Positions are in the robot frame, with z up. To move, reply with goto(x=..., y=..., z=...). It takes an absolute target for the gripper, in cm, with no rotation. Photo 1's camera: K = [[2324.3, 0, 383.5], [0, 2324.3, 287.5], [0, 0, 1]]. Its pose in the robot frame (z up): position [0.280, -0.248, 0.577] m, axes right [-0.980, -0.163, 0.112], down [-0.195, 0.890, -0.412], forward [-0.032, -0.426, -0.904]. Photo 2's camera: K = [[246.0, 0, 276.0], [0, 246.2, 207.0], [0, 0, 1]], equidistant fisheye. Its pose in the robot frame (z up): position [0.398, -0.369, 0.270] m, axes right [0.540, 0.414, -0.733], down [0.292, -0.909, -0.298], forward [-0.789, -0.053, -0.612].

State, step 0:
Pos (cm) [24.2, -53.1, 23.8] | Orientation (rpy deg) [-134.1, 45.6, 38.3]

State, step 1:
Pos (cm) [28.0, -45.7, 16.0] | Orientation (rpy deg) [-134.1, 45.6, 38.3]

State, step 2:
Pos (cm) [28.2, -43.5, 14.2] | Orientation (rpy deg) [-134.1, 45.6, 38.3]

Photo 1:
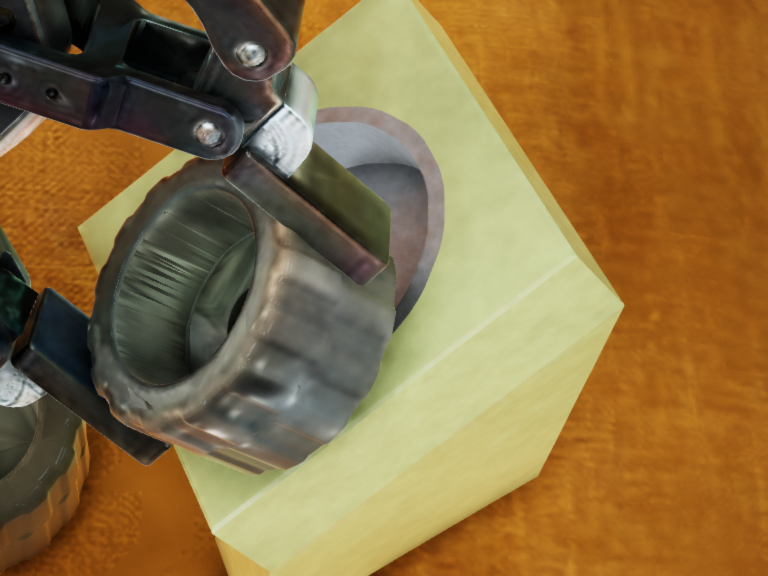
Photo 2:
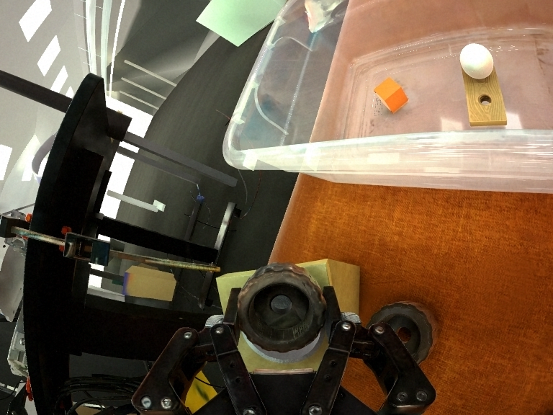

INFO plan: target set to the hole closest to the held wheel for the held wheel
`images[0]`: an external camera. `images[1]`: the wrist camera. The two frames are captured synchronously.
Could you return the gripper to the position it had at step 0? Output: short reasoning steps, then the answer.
Now at [28.2, -43.5, 14.2]
Move by [-4.0, -9.6, 9.6]
x: 28.2 - 4.0 = 24.2
y: -43.5 - 9.6 = -53.1
z: 14.2 + 9.6 = 23.8
Answer: goto(x=24.2, y=-53.1, z=23.8)
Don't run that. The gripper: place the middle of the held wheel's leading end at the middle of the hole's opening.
goto(x=28.4, y=-46.0, z=13.0)
